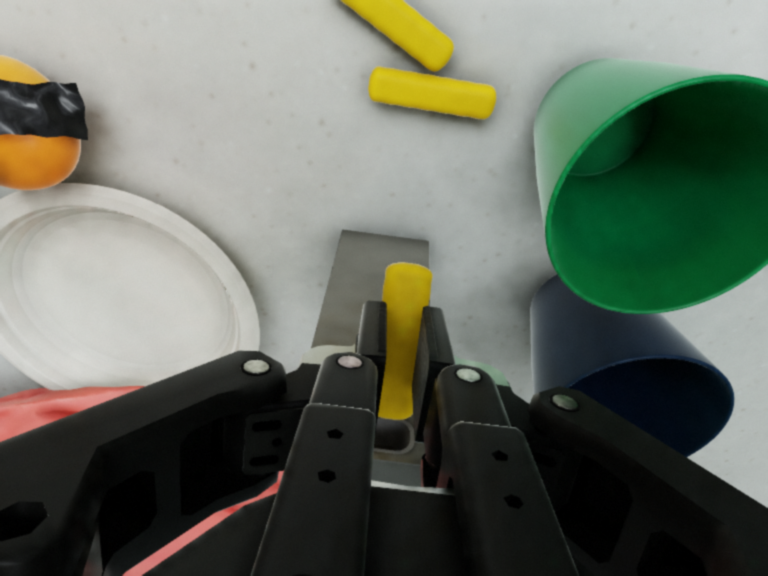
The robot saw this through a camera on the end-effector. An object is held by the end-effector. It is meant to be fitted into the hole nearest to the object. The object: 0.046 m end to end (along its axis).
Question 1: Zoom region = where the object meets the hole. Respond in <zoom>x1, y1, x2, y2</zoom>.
<zoom>170, 220, 480, 530</zoom>
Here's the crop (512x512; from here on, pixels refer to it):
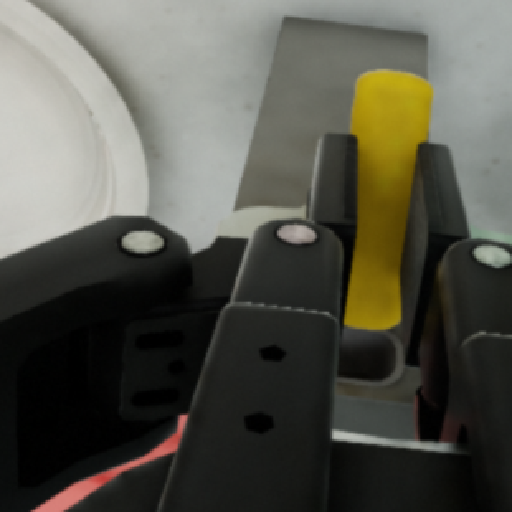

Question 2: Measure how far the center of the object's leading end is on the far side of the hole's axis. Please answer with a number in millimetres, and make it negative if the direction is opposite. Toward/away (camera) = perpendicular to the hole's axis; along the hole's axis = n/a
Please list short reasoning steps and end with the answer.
Leading end at (362, 325), hole at (356, 353)
Gap along the axis ≈ 13.0 mm
Pushed straight in, it lands at (354, 370)
Its miss has a component of 16.7 px closer to the camera
Scale that way ≈ 4.4 px/mm
Offset = 16.7 / 4.4 = 3.8 mm
=> -3.8

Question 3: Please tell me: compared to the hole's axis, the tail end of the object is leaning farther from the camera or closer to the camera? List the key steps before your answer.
If it were straight, the object would be seen about 39° from end-on
It's seen about 72° from end-on
Its tail end leans 72 - 39 = 33° farther from the camera, so its leading end points closer to the camera
=> farther
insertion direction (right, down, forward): [-0.11, 0.79, 0.60]
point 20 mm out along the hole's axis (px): (369, 283)
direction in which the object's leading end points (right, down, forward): [-0.13, 0.99, 0.07]
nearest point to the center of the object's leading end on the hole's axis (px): (364, 309)
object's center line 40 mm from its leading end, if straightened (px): (394, 154)
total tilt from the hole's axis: 33 degrees
